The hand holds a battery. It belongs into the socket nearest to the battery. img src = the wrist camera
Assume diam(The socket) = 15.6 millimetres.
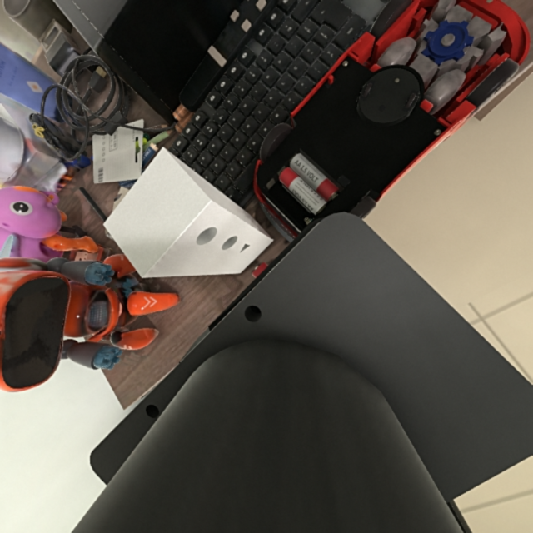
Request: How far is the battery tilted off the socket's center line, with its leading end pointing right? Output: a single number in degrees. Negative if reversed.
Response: -2
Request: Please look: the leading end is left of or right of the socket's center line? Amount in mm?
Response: right, 3.7 mm
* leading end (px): (256, 266)
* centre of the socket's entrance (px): (229, 243)
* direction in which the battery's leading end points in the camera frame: [-0.69, -0.72, 0.07]
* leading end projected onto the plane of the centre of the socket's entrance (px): (234, 241)
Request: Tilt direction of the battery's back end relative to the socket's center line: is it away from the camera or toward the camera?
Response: away
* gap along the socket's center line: 28.7 mm
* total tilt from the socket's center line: 7°
